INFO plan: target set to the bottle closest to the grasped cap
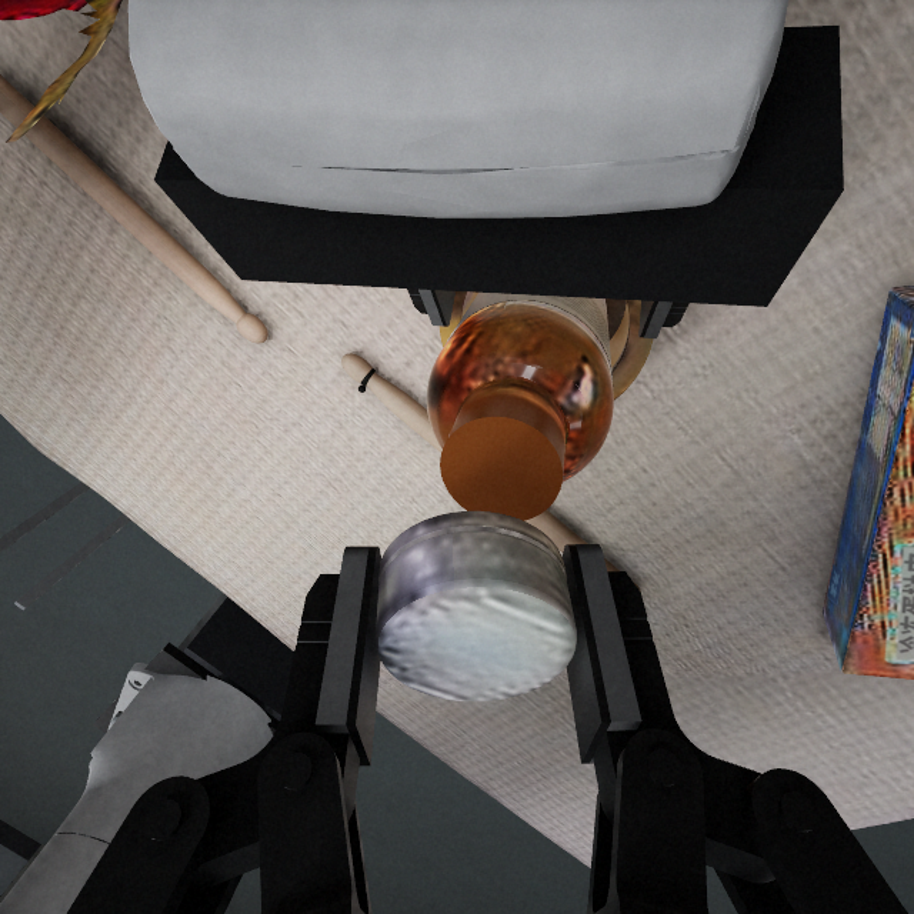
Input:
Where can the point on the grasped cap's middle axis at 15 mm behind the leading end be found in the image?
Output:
[473, 635]
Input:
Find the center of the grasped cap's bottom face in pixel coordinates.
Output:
[471, 576]
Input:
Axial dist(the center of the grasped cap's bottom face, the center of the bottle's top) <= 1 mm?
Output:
no
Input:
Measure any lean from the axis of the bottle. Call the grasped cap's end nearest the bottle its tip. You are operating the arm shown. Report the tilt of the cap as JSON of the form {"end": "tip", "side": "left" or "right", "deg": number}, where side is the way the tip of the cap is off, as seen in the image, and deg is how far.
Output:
{"end": "tip", "side": "left", "deg": 15}
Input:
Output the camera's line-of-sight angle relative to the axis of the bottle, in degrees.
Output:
33°
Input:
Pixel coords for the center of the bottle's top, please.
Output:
[499, 472]
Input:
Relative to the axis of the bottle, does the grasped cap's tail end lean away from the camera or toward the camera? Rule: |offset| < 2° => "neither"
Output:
away
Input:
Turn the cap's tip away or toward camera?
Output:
away
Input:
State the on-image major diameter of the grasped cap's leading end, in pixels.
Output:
185 px
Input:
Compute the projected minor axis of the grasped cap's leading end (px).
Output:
121 px
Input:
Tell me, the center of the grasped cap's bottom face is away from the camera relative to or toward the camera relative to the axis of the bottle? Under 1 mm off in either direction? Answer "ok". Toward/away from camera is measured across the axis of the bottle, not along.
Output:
away
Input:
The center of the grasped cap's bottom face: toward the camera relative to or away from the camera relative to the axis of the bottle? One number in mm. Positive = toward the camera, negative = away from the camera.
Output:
-3
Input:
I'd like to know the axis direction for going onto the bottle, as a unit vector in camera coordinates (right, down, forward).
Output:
[0.23, -0.50, 0.84]
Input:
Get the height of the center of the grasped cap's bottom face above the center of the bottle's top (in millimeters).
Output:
39 mm
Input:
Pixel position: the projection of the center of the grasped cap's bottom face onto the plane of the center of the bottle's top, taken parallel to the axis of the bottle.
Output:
[500, 483]
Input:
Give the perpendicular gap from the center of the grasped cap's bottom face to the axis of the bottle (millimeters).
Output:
3 mm
